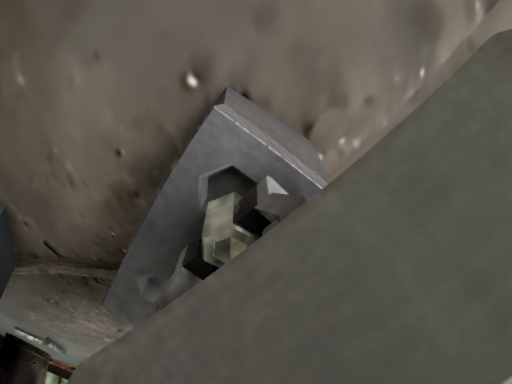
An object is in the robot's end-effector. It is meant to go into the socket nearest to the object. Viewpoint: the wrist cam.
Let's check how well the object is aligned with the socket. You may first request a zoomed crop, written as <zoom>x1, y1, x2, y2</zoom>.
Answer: <zoom>140, 110, 300, 270</zoom>
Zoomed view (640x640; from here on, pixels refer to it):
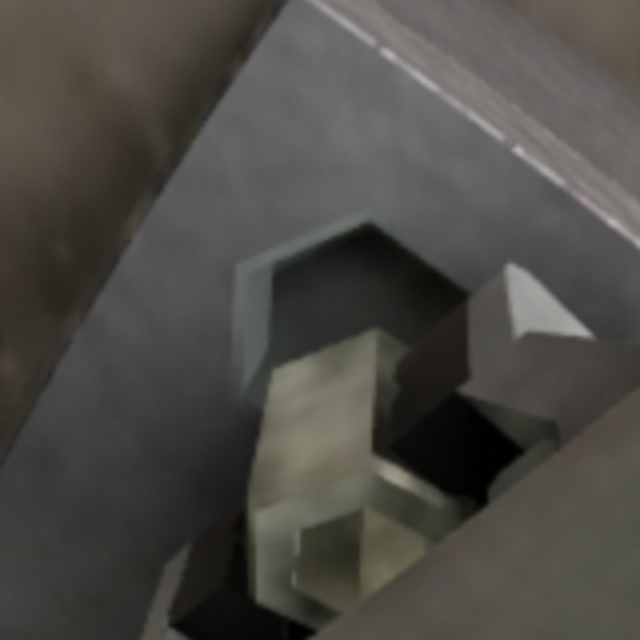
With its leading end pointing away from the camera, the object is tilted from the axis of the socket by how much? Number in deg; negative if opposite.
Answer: -6
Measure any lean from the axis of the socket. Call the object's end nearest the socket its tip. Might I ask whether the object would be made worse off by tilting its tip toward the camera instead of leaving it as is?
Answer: Yes
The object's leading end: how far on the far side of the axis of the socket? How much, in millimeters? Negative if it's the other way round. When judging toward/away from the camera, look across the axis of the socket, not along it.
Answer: +6.6
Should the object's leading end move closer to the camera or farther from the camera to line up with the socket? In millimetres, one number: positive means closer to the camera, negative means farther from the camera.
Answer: +6.6
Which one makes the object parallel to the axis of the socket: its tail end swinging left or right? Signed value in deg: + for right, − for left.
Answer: -8
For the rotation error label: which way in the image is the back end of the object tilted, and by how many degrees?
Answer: Right, 8°
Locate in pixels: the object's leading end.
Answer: [369, 425]
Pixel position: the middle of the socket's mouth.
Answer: [356, 350]
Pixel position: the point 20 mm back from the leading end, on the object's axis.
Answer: [362, 551]
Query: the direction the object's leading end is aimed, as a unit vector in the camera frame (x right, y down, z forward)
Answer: [-0.05, -0.49, 0.87]
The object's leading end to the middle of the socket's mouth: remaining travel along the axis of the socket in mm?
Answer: 2.9 mm
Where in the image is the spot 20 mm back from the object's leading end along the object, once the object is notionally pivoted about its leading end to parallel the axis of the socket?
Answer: [340, 527]
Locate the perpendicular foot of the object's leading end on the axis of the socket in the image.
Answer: [352, 361]
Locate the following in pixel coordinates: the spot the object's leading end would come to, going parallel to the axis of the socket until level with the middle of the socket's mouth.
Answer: [372, 413]
